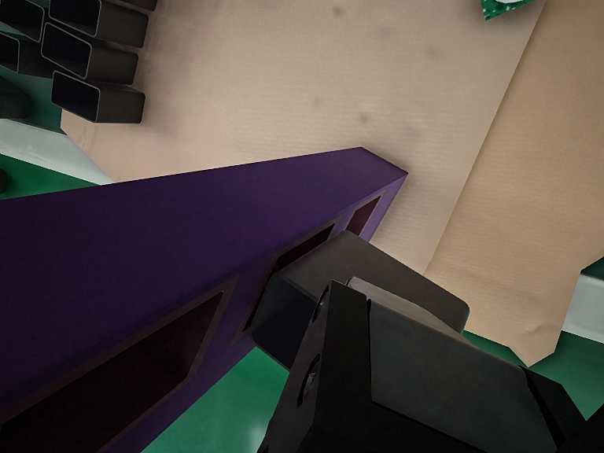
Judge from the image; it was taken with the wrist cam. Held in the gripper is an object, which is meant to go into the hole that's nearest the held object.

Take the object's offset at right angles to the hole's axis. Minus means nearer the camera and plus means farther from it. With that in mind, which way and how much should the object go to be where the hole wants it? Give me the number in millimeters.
+5.0 mm

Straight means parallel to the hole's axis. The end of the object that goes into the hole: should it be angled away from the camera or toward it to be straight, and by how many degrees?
Toward the camera, 4°
